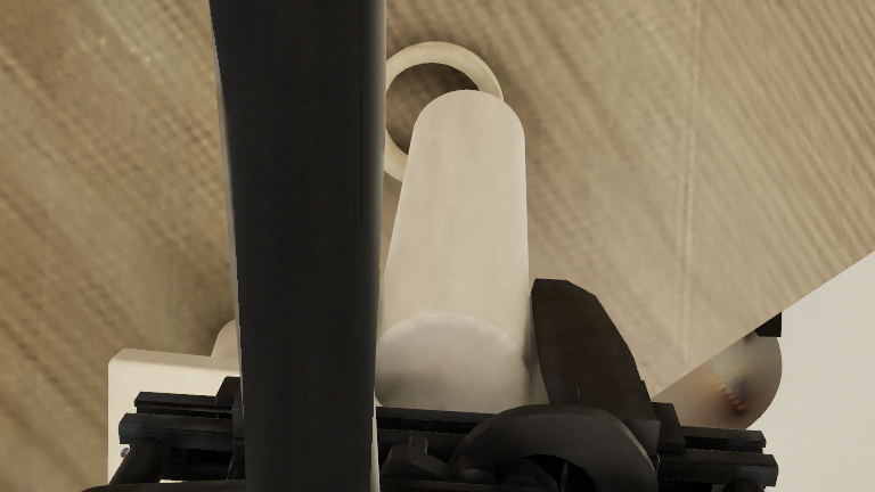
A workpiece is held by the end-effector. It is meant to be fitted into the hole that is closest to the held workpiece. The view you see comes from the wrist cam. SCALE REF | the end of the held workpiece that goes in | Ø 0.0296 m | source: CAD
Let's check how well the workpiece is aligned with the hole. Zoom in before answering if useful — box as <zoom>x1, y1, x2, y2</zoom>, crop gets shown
<zoom>240, 0, 730, 490</zoom>
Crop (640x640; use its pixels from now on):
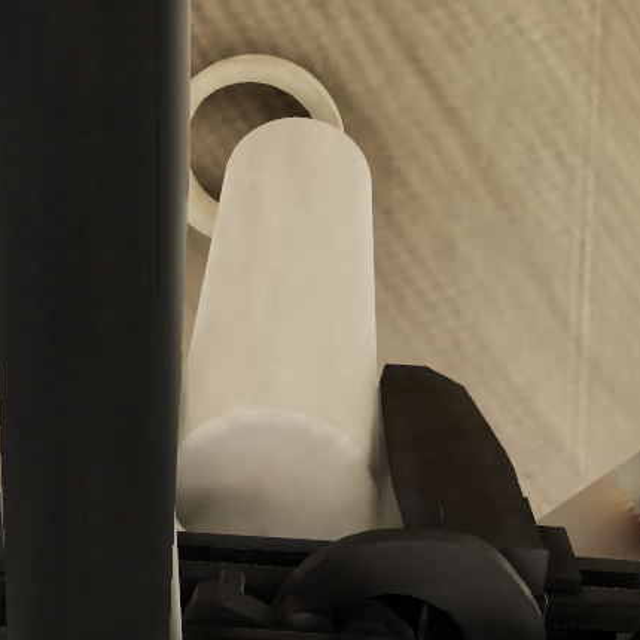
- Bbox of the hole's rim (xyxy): [175, 80, 324, 229]
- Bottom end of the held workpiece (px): x=297, y=184
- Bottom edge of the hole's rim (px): x=250, y=229
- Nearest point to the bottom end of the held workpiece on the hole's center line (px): x=242, y=172
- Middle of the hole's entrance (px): x=250, y=156
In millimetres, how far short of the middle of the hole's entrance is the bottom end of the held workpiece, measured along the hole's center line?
Can't tell exactly from nearly end-on: about 9 to 35 mm. A side view would settle it.
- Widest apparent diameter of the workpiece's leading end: 146 px
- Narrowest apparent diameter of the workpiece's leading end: 130 px
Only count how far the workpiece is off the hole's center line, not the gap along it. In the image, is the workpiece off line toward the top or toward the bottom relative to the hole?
Toward the bottom
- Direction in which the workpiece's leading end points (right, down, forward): [0.09, -0.57, 0.82]
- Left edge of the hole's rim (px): x=175, y=155
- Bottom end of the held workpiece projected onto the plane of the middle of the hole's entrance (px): x=300, y=167
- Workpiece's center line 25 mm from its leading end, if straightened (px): x=293, y=209
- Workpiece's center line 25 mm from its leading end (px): x=289, y=248
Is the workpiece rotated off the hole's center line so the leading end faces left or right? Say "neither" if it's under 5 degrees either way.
neither
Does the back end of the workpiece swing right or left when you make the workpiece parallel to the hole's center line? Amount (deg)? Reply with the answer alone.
Right, 1 degree
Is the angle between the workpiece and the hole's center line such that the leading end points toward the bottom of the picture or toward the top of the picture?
Up
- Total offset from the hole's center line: 11.4 mm
